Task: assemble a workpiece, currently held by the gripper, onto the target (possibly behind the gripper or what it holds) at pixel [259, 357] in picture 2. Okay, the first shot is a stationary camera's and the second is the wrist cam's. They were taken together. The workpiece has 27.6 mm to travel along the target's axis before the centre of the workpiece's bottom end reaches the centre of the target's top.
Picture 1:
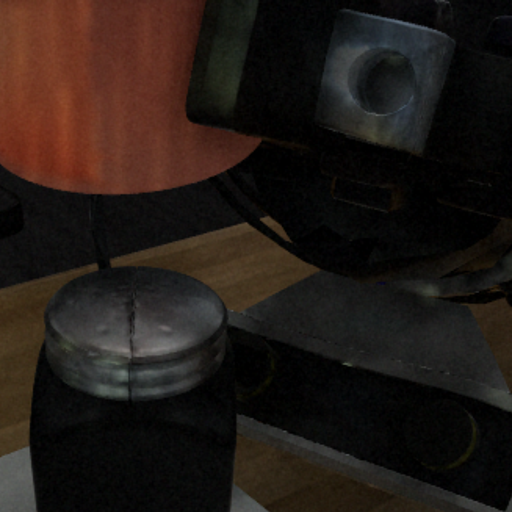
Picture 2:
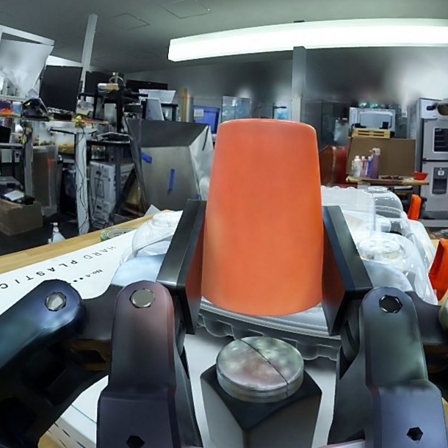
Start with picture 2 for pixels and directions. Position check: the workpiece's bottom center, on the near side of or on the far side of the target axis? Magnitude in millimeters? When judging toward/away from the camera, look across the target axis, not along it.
3.9 mm to the far side
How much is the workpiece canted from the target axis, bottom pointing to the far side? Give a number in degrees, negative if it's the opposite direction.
-6
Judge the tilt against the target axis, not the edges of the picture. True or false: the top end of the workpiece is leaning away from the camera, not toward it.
True
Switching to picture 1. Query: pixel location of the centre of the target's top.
(140, 291)
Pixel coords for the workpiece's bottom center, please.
(127, 129)
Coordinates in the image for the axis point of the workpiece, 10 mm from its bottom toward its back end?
(123, 58)
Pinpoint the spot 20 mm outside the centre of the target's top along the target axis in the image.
(142, 173)
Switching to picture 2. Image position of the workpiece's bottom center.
(261, 288)
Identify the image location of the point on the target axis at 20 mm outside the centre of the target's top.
(260, 313)
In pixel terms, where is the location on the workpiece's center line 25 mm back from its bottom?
(263, 214)
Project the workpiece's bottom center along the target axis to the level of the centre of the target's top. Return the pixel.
(260, 350)
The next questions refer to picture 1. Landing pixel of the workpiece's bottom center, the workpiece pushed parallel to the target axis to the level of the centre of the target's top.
(126, 300)
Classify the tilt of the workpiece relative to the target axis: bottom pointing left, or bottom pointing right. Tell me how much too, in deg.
4 deg right
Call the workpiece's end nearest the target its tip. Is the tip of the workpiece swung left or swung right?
It's swung right.
